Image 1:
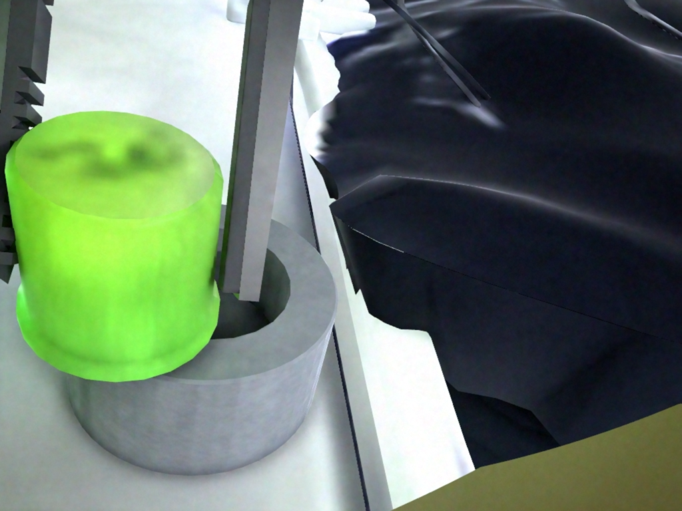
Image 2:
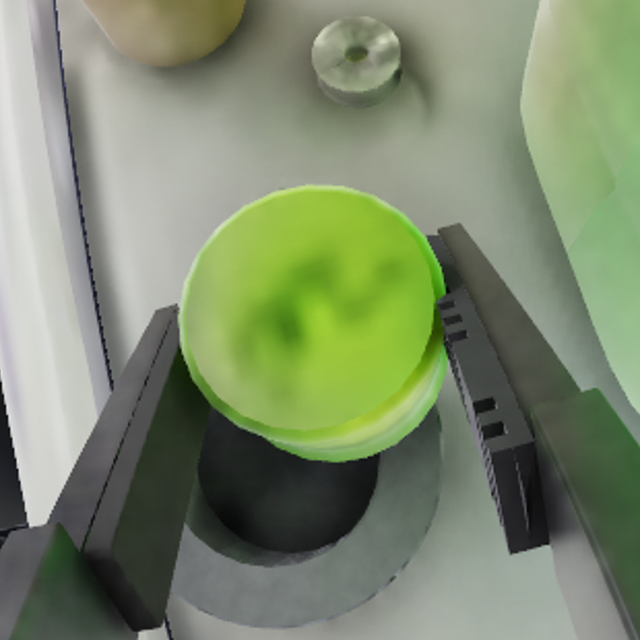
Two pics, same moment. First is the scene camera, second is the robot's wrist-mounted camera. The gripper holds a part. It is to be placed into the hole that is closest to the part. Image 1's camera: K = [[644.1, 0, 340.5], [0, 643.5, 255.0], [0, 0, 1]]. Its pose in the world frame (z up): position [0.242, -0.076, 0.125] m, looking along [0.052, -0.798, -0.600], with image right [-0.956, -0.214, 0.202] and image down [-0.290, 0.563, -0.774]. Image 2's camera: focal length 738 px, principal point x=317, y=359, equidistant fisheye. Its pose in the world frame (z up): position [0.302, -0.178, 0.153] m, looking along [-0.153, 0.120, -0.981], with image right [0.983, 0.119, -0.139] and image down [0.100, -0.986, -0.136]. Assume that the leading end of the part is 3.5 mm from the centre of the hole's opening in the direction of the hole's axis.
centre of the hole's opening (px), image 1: x=206, y=277
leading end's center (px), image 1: x=122, y=306
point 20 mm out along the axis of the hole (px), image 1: x=213, y=202
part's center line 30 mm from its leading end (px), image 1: x=128, y=183
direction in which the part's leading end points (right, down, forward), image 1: [-0.25, 0.73, 0.64]
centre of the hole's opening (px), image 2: x=267, y=456
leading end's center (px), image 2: x=335, y=349
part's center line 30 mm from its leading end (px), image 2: x=294, y=301
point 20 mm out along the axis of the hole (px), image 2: x=238, y=455
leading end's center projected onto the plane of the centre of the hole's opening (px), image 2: x=337, y=352
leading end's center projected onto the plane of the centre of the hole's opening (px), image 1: x=122, y=319

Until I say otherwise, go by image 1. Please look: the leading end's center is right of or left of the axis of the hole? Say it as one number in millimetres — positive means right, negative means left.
-16.3

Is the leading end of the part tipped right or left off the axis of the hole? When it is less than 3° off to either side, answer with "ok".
ok

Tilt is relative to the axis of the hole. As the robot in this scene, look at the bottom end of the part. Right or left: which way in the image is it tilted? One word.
left

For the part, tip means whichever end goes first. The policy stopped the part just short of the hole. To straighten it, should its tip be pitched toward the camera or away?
Its tip should be pitched toward the camera.

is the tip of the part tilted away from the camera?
yes

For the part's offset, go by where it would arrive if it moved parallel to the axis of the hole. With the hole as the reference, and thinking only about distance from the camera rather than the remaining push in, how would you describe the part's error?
Closer to the camera than the target

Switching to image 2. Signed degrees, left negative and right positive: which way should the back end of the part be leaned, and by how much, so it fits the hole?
+3°

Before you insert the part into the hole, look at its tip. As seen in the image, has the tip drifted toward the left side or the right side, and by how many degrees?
The right side, 3 degrees
